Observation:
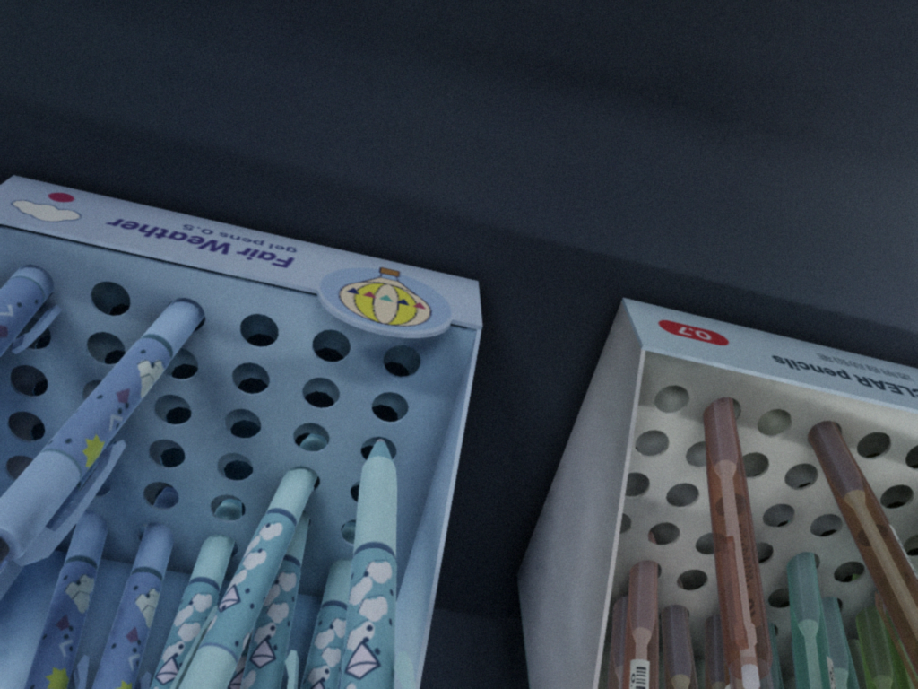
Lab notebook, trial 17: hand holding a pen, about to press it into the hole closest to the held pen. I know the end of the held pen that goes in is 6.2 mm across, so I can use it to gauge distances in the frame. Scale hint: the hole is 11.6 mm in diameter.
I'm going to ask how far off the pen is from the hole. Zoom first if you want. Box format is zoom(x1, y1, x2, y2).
zoom(270, 350, 450, 530)
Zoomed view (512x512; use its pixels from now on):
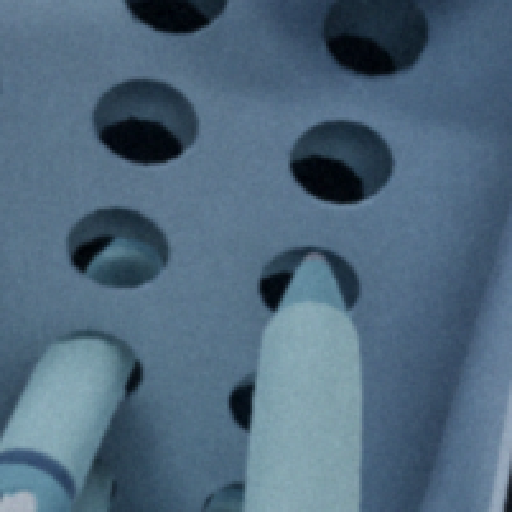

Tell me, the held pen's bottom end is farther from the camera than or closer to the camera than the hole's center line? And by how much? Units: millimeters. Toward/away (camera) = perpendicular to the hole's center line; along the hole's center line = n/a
Closer, 3.9 mm

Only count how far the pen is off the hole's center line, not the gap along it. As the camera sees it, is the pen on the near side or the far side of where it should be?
the near side

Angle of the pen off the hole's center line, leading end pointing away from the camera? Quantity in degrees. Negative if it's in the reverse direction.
-1
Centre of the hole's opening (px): [341, 164]
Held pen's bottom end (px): [314, 261]
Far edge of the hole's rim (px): [338, 209]
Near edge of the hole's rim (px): [344, 119]
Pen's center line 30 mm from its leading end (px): [305, 445]
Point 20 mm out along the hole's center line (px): [336, 265]
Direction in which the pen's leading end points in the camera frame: [-0.04, -0.48, 0.88]
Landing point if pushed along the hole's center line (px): [323, 133]
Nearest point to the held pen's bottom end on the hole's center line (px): [334, 294]
